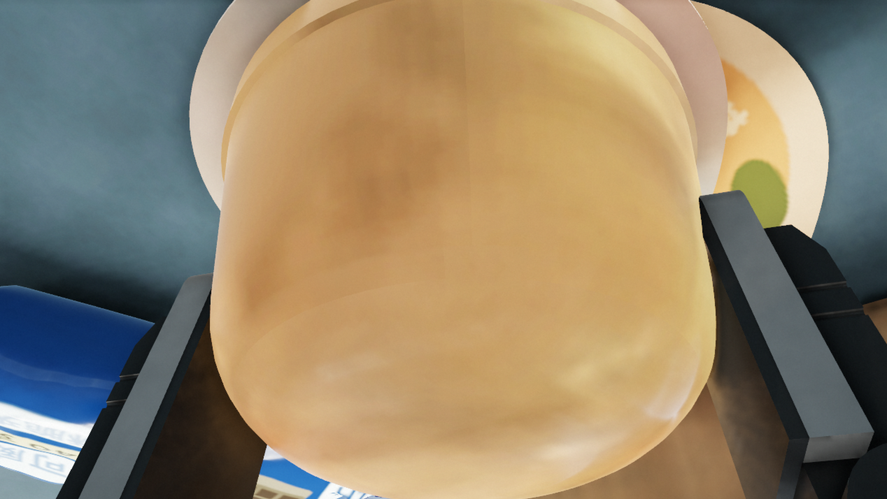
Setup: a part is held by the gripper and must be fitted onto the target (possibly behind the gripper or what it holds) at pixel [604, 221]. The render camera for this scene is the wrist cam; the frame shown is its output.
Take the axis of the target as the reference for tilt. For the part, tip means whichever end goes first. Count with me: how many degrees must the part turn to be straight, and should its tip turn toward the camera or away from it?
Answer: 10 degrees, away from the camera.

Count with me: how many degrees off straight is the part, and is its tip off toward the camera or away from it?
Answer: 10 degrees, toward the camera.

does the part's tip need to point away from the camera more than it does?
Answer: yes

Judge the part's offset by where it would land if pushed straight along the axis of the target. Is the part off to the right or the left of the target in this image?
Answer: The left

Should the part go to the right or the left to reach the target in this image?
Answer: The right

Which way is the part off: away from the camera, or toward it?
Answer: toward

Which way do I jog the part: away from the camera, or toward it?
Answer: away

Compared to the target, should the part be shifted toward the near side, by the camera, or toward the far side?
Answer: Toward the far side, 23.0 mm.
